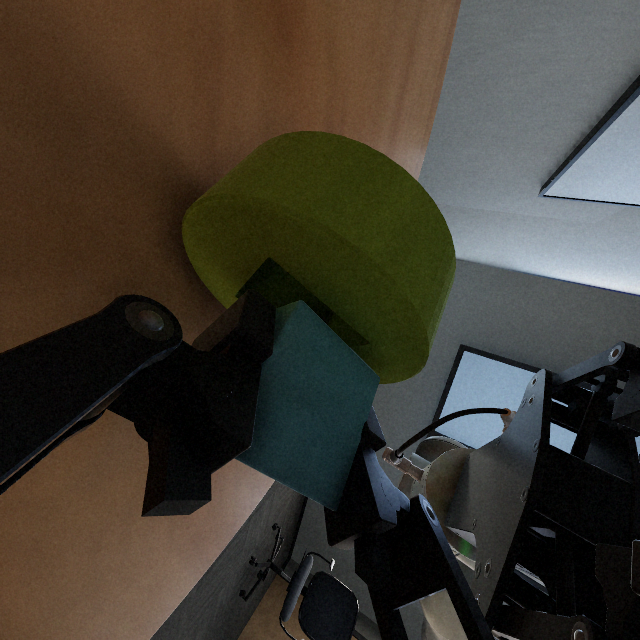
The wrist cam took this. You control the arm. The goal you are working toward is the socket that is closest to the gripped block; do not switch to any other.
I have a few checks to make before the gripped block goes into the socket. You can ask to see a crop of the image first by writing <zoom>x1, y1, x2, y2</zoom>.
<zoom>170, 220, 510, 560</zoom>
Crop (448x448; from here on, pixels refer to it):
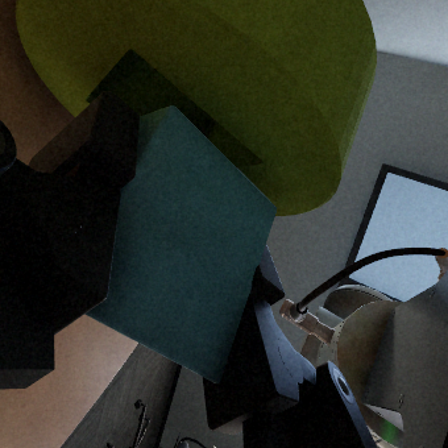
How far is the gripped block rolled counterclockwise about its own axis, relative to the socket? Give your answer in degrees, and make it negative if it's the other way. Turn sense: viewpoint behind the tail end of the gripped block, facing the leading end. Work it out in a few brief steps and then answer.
Across its leading end, its midline runs from (125, 120) to (223, 208)
Matched to the socket, that would run from (119, 123) to (230, 207)
So it's rolled about 9° clockwise
Answer: -9
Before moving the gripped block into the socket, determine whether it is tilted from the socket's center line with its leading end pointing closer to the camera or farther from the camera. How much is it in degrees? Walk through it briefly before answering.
If it were straight, the gripped block would be seen about 71° from end-on
It's seen about 65° from end-on
Its tail end leans 71 - 65 = 6° closer to the camera, so its leading end points farther from the camera
Answer: farther, 6°
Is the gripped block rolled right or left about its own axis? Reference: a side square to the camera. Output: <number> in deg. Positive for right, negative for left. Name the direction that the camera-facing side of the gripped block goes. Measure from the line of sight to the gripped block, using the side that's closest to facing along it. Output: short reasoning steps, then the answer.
Across its leading end, its midline runs from (125, 120) to (223, 208)
Square to the camera, that would run from (113, 133) to (243, 202)
So it's rolled about 30° right
Answer: 30
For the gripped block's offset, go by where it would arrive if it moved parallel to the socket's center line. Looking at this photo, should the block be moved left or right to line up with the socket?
It should be moved left.
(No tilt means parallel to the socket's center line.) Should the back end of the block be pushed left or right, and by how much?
Left, 2°
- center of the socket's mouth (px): (164, 127)
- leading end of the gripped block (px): (178, 168)
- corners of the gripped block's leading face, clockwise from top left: (90, 133), (173, 102), (279, 208), (181, 208)
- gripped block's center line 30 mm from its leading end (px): (98, 320)
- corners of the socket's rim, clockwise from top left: (130, 47), (265, 163), (184, 176), (84, 99)
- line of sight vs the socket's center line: 66°
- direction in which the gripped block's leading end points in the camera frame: [0.40, -0.76, 0.52]
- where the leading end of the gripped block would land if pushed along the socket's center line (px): (190, 148)
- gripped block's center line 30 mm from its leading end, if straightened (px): (92, 315)
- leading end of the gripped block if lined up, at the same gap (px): (151, 147)
